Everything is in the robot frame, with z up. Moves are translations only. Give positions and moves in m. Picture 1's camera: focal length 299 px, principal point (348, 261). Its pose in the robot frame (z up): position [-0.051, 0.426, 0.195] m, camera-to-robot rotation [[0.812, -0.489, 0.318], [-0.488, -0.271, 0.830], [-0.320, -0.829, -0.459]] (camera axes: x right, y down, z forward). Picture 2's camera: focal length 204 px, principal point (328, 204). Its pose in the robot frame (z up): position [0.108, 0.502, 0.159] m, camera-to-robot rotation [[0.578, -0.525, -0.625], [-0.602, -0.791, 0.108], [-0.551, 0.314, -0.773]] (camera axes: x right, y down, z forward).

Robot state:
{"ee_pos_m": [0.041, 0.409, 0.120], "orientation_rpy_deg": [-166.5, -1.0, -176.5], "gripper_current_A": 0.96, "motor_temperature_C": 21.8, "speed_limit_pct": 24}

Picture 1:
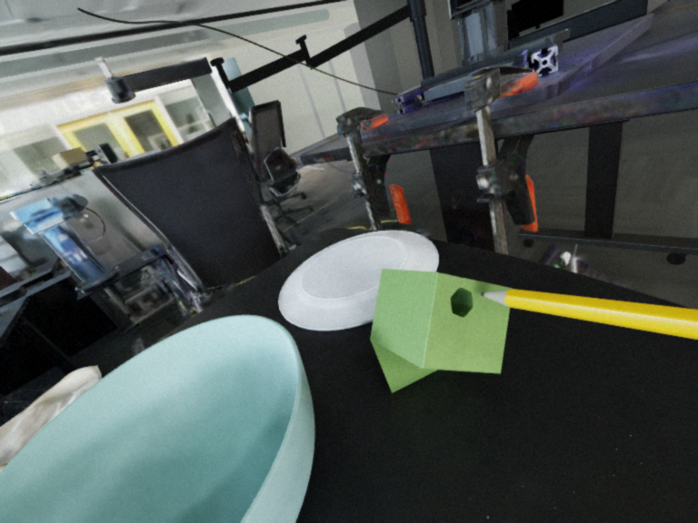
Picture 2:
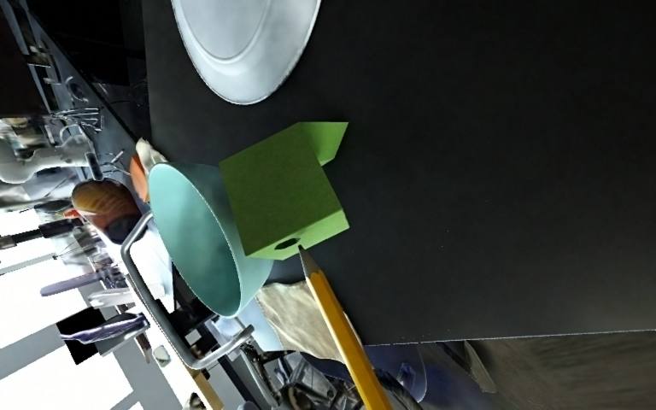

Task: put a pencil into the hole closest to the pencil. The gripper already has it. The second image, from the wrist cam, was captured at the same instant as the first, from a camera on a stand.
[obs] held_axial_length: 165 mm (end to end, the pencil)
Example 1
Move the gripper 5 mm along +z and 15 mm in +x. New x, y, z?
[0.056, 0.409, 0.125]
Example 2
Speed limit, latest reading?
24%
